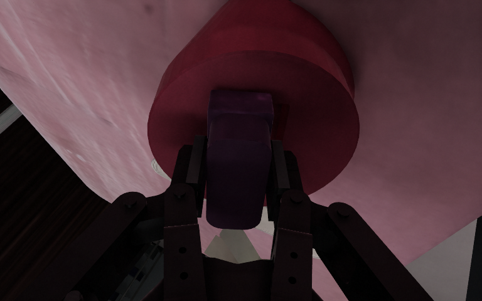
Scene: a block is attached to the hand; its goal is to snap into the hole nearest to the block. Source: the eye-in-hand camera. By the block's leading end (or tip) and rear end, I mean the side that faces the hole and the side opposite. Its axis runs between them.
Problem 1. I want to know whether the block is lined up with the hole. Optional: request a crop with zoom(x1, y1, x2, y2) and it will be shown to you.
zoom(120, 0, 360, 240)
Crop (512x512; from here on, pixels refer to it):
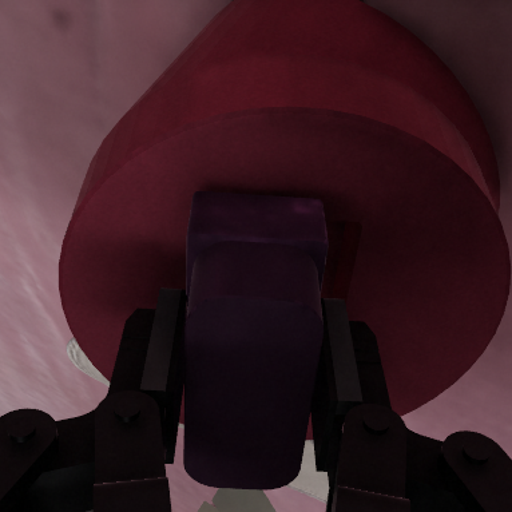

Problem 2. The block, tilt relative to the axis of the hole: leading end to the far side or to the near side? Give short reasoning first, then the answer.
Leading end at (249, 299)
30 mm back along its center line: (248, 377)
If it were straight, that would be at (246, 386)
The difference has a component of 8.8 px to the near side
At about 2.78 px/mm, that's 8.8 / 2.78 = 3.2 mm
Its rear end leans asin(3.2 / 30) = 6° that way, so its leading end points to the far side
=> Far side

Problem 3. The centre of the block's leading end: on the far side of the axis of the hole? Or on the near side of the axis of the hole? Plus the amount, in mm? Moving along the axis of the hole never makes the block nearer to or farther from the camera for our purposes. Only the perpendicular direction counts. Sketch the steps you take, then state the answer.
Leading end at (249, 299), hole at (282, 312)
Gap along the axis ≈ 7.5 mm
Pushed straight in, it lands at (250, 281)
Its miss has a component of 30.8 px to the near side
Scale that way ≈ 2.64 px/mm
Offset = 30.8 / 2.64 = 11.7 mm
=> 11.7 mm to the near side

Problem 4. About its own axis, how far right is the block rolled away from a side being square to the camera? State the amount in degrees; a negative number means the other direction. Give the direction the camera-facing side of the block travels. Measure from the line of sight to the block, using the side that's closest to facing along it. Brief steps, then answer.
Across its leading end, its midline runs from (190, 296) to (308, 303)
Square to the camera, that would run from (190, 298) to (308, 301)
So it's rolled about 3° right
=> 3
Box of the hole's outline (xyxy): [218, 213, 363, 390]
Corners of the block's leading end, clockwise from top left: (192, 190), (324, 199), (296, 387), (189, 381)
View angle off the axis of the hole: 44°
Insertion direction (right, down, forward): [0.01, -0.70, 0.71]
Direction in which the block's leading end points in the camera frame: [0.00, -0.62, 0.78]
